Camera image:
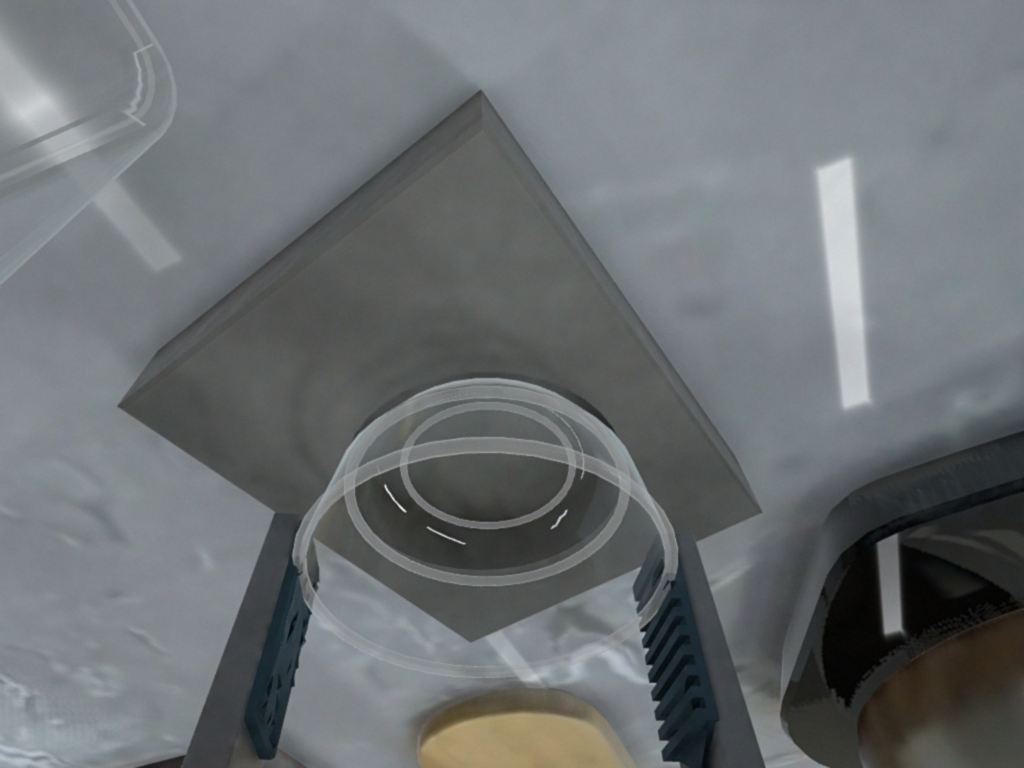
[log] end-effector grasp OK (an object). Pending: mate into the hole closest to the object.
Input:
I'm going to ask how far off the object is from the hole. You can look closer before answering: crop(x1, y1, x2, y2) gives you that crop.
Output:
crop(140, 0, 750, 610)
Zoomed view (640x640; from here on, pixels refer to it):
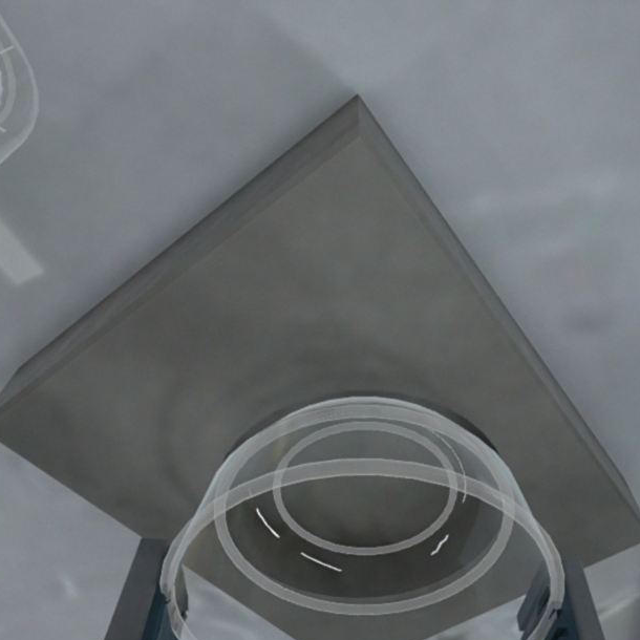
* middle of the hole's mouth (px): (363, 508)
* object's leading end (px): (365, 488)
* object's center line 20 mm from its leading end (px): (365, 551)
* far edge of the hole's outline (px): (365, 597)
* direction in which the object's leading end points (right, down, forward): [-0.02, -0.61, 0.79]
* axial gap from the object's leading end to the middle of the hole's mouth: 0.23 cm
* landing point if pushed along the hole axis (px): (365, 482)
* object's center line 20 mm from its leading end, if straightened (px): (367, 551)

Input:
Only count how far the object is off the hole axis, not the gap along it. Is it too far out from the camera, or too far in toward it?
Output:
Too far in toward the camera, 9.4 mm.

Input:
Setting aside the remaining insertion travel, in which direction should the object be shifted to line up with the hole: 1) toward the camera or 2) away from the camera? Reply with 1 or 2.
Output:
2

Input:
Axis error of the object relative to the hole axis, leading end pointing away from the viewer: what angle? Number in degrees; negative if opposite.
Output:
-0.2

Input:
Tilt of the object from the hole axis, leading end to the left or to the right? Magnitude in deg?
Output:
1.4° right
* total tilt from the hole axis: 1.4°
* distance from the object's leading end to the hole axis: 0.94 cm
